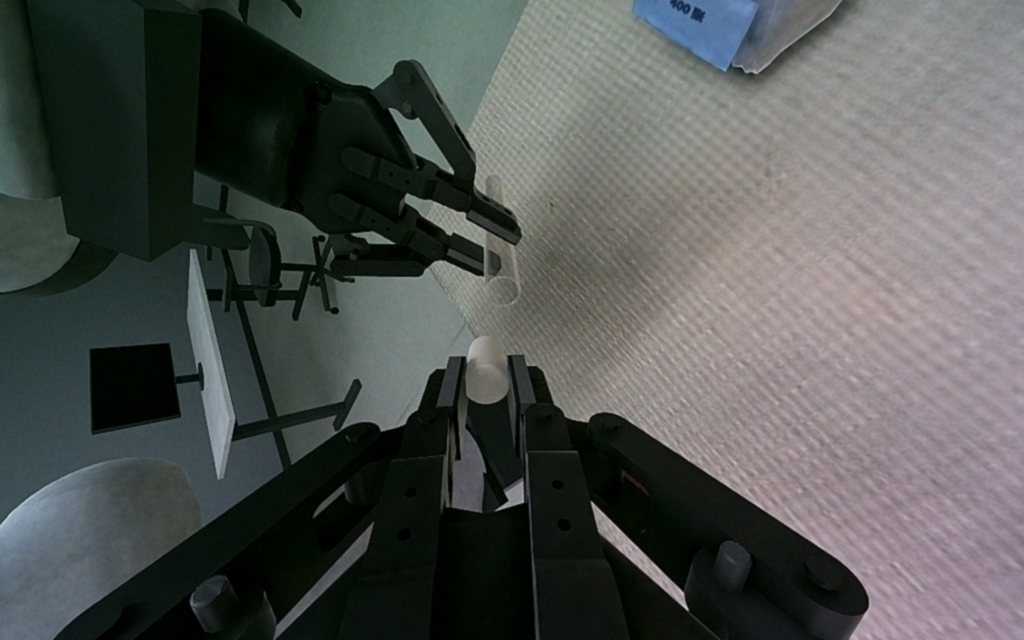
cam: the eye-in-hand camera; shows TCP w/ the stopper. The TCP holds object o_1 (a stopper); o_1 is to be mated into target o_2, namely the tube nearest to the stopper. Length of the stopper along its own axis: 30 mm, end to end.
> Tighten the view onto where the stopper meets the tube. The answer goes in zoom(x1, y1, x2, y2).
zoom(400, 230, 580, 410)
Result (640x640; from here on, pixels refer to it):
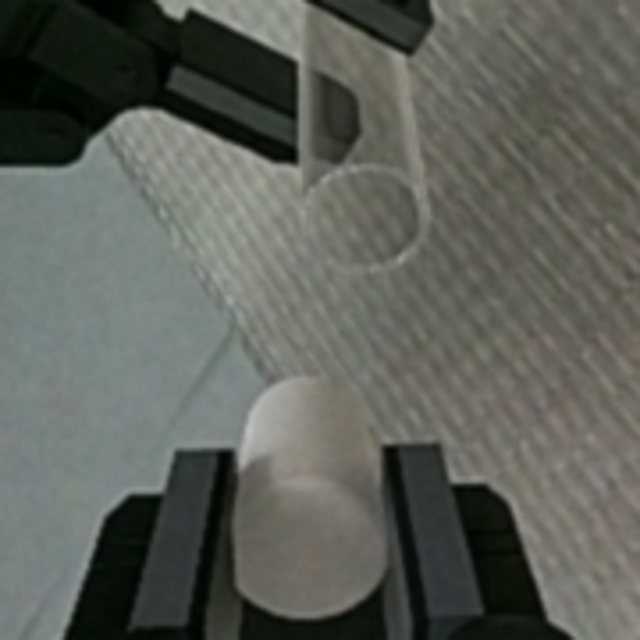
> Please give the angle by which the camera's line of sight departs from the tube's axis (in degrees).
34°
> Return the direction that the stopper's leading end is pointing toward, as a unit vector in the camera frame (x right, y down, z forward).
[-0.07, -0.41, 0.91]
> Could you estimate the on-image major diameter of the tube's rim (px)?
113 px
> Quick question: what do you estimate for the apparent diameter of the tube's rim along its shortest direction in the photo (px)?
94 px
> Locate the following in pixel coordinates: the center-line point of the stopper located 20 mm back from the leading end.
(307, 506)
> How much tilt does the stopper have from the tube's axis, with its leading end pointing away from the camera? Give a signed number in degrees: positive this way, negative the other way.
14
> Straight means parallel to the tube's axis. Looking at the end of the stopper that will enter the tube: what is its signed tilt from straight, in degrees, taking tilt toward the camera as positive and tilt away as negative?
-14°
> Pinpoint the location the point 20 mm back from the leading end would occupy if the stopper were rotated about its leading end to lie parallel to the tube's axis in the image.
(308, 537)
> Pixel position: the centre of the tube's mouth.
(365, 222)
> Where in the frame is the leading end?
(307, 425)
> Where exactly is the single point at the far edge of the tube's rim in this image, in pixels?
(366, 268)
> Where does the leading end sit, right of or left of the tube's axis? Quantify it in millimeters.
left, 9.8 mm
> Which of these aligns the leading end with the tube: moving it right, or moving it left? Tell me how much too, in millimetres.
right, 9.8 mm
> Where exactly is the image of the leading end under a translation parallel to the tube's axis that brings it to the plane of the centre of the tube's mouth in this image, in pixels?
(305, 276)
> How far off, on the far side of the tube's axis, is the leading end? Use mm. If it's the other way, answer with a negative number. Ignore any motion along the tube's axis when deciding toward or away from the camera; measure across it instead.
10.0
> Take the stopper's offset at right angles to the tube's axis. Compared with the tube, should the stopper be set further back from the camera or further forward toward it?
Further forward
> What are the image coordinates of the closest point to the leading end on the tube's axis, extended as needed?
(377, 367)
